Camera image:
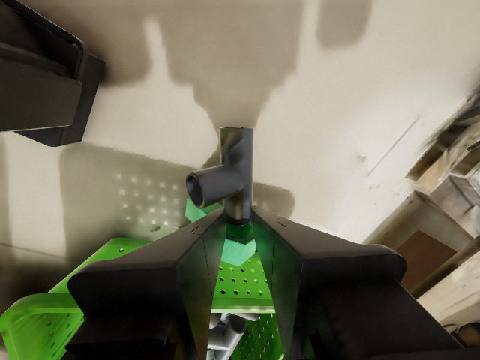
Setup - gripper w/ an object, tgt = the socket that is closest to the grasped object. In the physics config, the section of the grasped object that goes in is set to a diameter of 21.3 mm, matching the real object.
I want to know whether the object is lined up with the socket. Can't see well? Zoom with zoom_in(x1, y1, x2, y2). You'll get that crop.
zoom_in(180, 90, 350, 260)
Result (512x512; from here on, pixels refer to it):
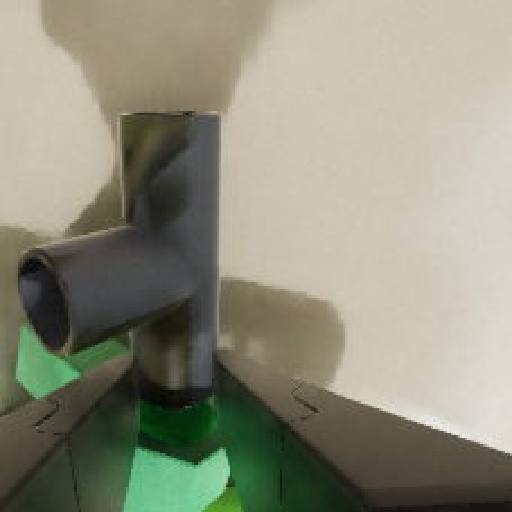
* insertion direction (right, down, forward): [-0.22, 0.91, 0.35]

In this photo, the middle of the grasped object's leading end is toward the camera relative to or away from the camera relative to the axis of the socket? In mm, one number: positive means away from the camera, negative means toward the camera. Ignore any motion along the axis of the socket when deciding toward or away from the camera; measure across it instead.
5

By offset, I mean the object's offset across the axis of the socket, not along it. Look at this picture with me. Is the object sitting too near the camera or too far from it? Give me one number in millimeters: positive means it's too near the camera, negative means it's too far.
-5 mm
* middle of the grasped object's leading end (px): (175, 384)
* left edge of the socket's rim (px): (128, 398)
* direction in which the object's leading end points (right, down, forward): [0.02, 0.94, 0.35]

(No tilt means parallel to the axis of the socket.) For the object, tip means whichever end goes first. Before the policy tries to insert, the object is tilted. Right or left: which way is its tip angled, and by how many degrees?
Right, 14 degrees

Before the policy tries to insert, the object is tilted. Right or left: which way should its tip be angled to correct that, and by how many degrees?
Left, 14 degrees
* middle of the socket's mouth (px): (171, 411)
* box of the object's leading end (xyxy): [133, 361, 217, 410]
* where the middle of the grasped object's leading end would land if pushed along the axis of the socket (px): (171, 399)
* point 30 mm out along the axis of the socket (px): (200, 303)
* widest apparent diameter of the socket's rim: 91 px
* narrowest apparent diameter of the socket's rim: 56 px
